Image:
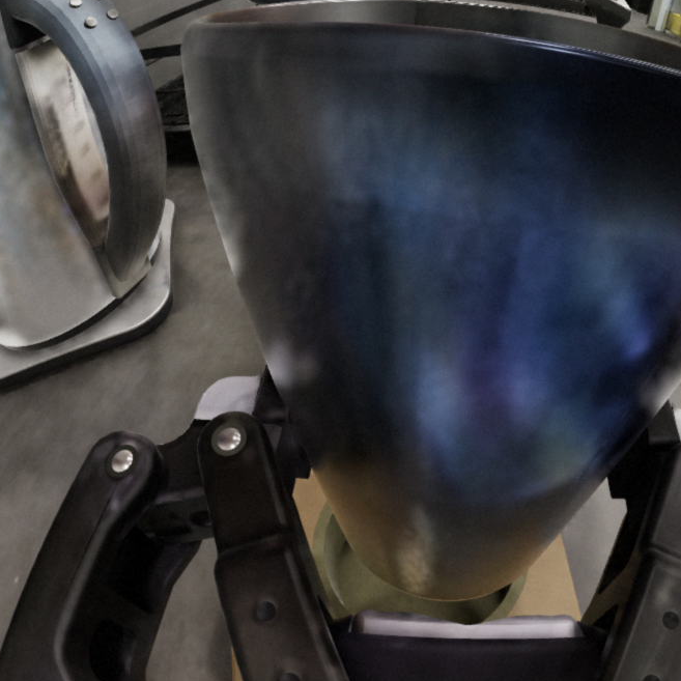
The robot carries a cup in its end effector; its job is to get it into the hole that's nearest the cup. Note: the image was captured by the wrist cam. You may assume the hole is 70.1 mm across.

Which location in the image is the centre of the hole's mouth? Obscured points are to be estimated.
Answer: (420, 546)

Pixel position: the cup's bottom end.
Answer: (445, 509)

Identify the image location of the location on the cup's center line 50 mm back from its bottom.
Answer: (459, 389)

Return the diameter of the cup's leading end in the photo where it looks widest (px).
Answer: 201 px

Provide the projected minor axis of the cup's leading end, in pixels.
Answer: 168 px

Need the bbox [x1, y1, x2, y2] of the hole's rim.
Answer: [323, 462, 517, 641]

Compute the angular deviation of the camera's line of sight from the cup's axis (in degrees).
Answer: 32°

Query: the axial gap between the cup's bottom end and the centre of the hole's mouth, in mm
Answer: 35.5 mm

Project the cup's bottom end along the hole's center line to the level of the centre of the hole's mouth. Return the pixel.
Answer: (442, 549)

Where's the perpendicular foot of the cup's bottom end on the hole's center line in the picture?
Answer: (418, 505)

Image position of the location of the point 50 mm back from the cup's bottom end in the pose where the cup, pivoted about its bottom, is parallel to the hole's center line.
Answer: (453, 412)

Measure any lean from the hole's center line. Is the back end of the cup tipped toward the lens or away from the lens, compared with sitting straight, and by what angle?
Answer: Away from the lens, 8°

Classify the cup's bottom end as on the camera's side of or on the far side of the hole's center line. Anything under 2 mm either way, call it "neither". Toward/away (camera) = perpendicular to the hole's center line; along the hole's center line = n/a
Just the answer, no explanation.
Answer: neither

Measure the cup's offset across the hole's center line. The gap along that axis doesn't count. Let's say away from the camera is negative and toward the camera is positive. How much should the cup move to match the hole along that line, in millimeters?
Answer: -1.2 mm

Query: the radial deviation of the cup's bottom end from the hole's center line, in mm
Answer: 8.0 mm
